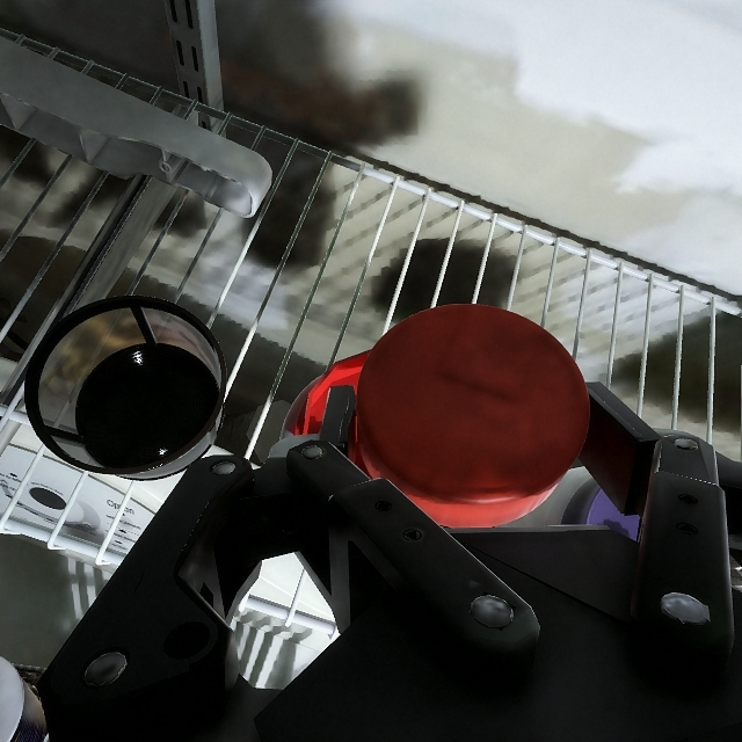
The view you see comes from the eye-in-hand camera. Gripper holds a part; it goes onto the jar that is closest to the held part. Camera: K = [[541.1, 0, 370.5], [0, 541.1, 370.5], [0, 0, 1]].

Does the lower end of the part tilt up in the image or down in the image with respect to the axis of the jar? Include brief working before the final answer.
Lower end at [461, 426]
20 mm back along its center line: [470, 394]
If it were straight, that would be at [486, 408]
The difference has a component of 13.3 px up in the image
At about 3.5 px/mm, that's 13.3 / 3.5 = 3.8 mm
Its back end leans asin(3.8 / 20) = 11° that way, so its lower end points down in the image
Answer: Down

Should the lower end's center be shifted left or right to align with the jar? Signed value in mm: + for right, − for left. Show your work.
Lower end at [461, 426], jar at [386, 424]
Gap along the axis ≈ 27.0 mm
Pushed straight on, it lands at [435, 445]
Its miss has a component of 49.4 px right
Scale that way ≈ 2.76 px/mm
Offset = 49.4 / 2.76 = 17.9 mm
Answer: -17.9

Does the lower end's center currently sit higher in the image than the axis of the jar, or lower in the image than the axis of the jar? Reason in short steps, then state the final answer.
Lower end at [461, 426], jar at [386, 424]
Gap along the axis ≈ 27.0 mm
Pushed straight on, it lands at [435, 445]
Its miss has a component of 18.8 px down in the image
Scale that way ≈ 2.78 px/mm
Offset = 18.8 / 2.78 = 6.8 mm
Answer: Lower

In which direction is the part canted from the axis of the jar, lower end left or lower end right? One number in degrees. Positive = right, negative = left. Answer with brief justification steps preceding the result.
Lower end at [461, 426]
20 mm back along its center line: [470, 394]
If it were straight, that would be at [486, 408]
The difference has a component of 14.1 px left
At about 3.47 px/mm, that's 14.1 / 3.47 = 4.1 mm
Its back end leans asin(4.1 / 20) = 12° that way, so its lower end points right
Answer: 12
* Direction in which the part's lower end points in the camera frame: [0.03, 0.52, 0.85]
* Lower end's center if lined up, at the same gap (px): [404, 402]
